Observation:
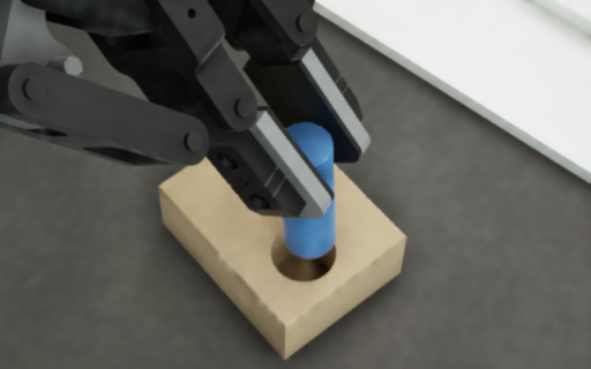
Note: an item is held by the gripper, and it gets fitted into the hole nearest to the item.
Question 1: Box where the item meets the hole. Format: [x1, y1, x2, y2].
[180, 110, 380, 310]
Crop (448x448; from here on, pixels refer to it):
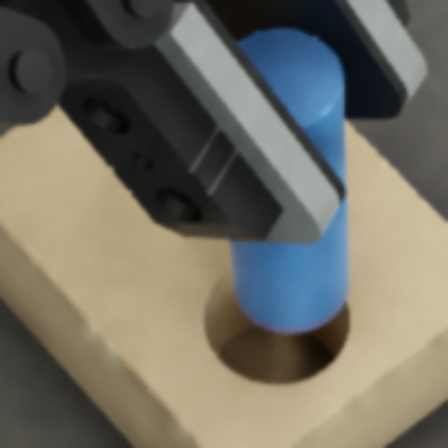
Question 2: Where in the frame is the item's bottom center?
x=291, y=285
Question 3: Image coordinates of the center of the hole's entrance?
x=276, y=319
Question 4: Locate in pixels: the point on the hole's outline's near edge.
x=273, y=384
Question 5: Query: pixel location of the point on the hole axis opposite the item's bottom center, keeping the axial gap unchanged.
x=277, y=309
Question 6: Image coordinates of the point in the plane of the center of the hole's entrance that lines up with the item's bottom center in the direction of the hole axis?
x=291, y=295
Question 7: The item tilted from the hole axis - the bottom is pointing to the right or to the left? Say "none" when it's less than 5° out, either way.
none
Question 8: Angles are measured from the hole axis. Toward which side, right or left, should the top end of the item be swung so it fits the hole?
right
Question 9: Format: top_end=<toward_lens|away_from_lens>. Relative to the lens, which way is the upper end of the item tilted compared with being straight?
top_end=away_from_lens
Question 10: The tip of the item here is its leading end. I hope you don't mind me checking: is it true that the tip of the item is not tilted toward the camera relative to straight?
No
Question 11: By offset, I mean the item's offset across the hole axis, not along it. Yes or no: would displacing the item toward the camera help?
Yes
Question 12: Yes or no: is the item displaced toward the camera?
No
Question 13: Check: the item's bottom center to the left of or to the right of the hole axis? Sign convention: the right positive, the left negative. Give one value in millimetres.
1.8
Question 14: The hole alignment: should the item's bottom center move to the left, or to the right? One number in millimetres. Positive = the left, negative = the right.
1.8
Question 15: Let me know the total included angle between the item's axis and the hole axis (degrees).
4.0°
